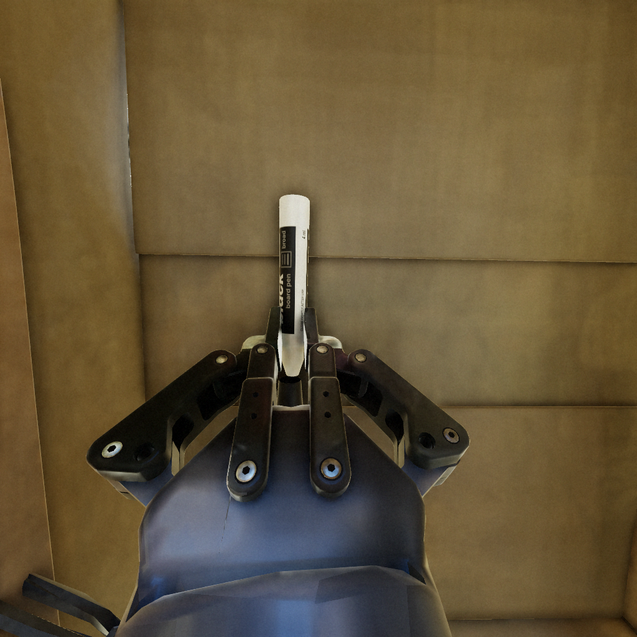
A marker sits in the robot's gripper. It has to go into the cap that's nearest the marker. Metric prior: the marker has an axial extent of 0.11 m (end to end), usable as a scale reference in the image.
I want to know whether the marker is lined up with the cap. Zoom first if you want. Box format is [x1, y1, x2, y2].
[240, 290, 340, 390]
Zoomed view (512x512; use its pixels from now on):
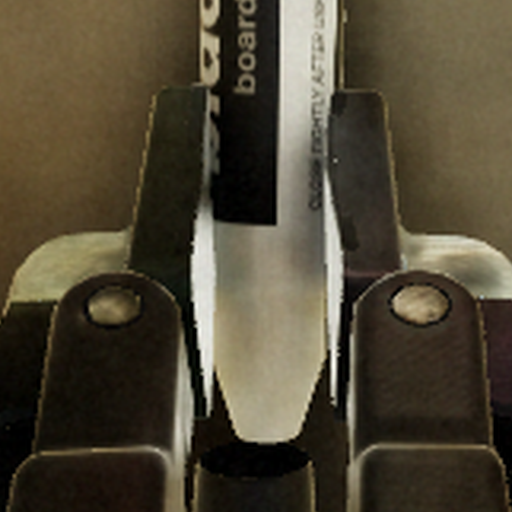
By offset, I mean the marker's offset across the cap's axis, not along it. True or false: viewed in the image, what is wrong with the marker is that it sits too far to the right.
True
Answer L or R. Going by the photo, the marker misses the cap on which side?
R
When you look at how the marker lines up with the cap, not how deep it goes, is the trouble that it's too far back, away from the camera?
No
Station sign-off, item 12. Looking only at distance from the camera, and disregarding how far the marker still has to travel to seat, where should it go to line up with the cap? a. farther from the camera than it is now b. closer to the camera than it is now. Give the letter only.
a
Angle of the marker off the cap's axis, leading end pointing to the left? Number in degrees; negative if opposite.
0
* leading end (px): [267, 432]
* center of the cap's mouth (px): [254, 461]
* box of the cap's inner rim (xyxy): [198, 443, 308, 480]
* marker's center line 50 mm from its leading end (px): [272, 43]
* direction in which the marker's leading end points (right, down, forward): [-0.02, 0.99, 0.12]
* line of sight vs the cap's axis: 71 degrees
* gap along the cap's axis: 4.7 mm
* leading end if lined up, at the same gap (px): [254, 426]
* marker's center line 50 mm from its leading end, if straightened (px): [270, 43]
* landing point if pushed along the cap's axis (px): [267, 467]
